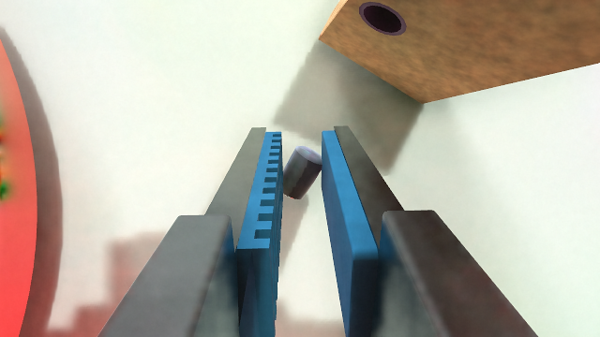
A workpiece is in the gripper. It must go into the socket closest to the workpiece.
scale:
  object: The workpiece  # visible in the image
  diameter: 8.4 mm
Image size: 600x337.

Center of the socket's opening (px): (382, 19)
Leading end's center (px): (311, 153)
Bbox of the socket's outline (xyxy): [363, 5, 401, 32]
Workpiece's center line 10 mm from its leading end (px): (293, 184)
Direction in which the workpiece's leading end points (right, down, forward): [0.46, -0.82, -0.35]
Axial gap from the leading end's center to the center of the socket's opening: 35 mm
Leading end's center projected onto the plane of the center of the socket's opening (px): (376, 30)

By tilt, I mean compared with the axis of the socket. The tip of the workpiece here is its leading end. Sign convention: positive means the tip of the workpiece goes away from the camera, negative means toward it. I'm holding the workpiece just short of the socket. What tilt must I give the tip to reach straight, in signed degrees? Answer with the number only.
22

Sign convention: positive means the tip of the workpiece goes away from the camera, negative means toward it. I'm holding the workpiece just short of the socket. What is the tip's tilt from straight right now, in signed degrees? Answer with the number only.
-22

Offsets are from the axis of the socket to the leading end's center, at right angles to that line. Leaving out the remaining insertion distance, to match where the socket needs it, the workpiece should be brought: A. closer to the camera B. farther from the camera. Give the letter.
A

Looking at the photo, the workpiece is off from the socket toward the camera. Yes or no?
No

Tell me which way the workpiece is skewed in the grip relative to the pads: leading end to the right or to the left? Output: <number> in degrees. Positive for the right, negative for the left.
28

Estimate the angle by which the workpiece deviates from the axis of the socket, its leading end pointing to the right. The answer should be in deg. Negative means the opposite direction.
2
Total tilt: 22 degrees
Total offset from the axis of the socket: 6 mm
